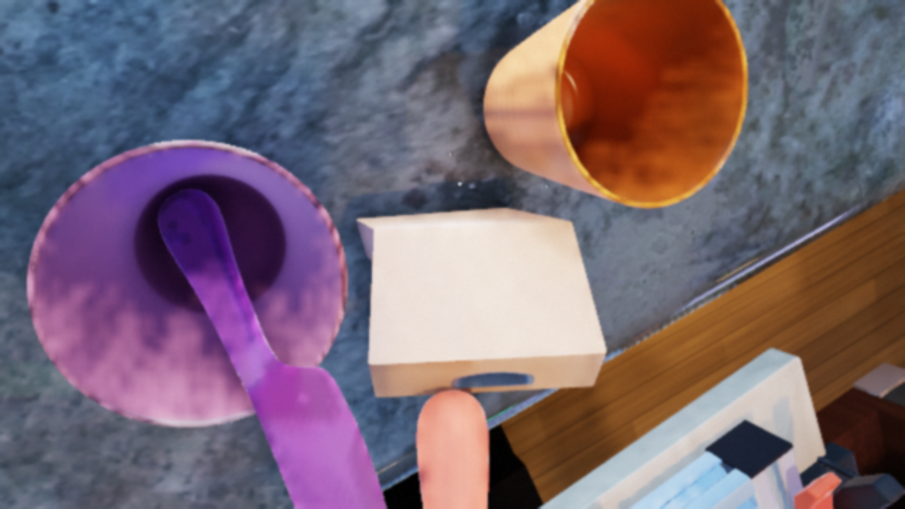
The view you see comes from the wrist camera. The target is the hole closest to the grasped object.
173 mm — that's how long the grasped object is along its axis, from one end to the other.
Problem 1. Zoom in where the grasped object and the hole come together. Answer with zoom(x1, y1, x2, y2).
zoom(340, 249, 600, 509)
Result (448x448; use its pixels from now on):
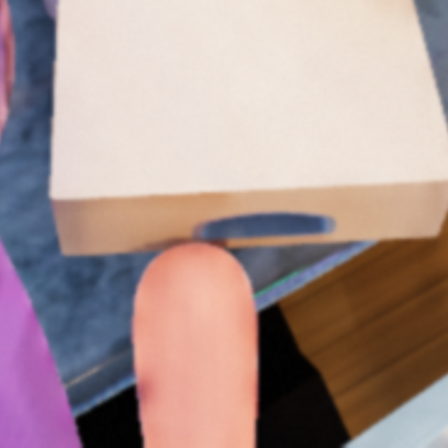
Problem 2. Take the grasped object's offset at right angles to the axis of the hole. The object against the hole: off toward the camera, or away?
away
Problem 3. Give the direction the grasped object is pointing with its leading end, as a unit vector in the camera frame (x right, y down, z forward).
[-0.04, -0.71, 0.70]
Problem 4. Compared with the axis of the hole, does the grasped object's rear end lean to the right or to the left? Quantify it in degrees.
0.7 degrees left
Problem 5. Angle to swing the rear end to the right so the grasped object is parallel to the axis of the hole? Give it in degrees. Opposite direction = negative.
0.7
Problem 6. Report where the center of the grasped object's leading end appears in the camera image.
(193, 249)
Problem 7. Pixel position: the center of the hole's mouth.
(264, 225)
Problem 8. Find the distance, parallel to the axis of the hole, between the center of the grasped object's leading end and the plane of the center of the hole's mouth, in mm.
1 mm
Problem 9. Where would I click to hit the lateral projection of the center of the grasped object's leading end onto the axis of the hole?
(265, 231)
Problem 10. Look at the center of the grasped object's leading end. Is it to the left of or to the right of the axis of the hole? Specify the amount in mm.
14 mm left
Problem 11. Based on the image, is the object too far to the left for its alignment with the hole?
Yes
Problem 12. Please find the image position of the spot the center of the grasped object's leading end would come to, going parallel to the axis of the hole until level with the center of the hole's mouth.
(193, 242)
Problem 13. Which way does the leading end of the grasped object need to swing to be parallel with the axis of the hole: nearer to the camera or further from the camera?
nearer
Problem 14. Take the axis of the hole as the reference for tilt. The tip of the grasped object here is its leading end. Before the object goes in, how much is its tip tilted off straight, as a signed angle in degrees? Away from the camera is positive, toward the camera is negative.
+3.3°
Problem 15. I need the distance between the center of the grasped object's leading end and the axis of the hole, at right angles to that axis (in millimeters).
14
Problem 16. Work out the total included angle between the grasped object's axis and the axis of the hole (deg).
3.4
